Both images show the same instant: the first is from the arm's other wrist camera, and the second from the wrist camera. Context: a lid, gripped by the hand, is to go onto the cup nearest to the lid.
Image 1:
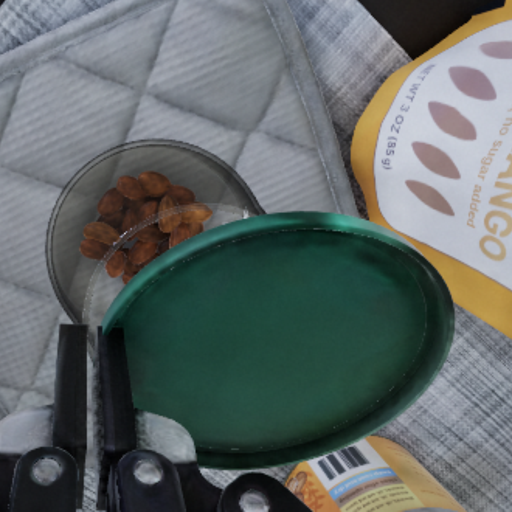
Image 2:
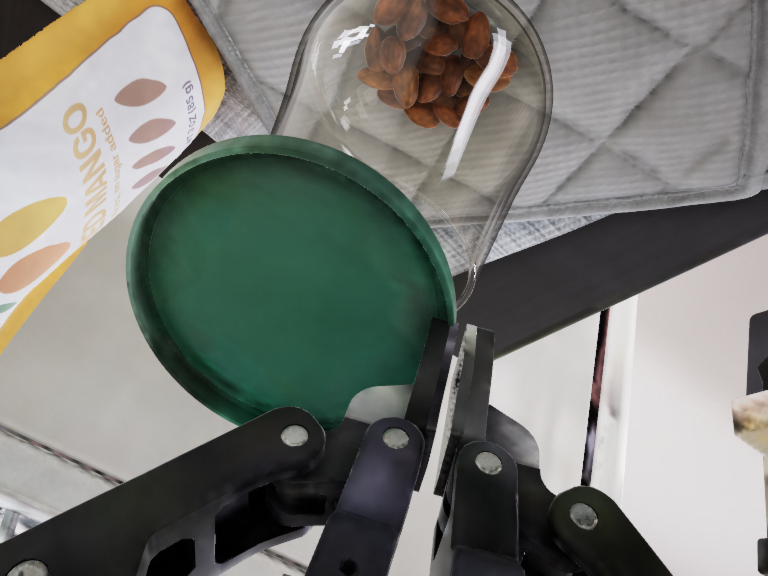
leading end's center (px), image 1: [262, 353]
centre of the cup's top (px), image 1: [198, 317]
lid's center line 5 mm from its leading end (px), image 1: [267, 367]
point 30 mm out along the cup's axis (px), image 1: [229, 364]
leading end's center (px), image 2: [290, 301]
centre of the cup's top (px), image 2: [356, 256]
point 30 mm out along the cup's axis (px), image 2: [320, 341]
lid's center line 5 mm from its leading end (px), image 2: [284, 311]
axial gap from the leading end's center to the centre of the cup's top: 21.2 mm
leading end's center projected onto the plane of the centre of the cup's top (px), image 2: [317, 243]
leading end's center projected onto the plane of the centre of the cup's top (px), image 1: [236, 320]
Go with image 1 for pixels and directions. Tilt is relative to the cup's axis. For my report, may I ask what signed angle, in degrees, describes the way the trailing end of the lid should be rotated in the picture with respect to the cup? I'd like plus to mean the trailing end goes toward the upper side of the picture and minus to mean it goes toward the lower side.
+22°
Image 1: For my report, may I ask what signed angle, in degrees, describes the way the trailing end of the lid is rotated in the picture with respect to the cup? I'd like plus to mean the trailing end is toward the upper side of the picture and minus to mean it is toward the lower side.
-22°
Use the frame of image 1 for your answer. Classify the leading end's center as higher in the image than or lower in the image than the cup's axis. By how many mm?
lower, 1.5 mm
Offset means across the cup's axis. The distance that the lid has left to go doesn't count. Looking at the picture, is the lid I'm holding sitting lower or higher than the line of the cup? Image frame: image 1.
lower
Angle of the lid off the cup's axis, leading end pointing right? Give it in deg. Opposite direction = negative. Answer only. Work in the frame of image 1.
2
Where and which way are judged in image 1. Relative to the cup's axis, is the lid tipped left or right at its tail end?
left
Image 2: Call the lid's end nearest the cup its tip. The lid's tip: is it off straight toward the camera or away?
Away, by 22°.
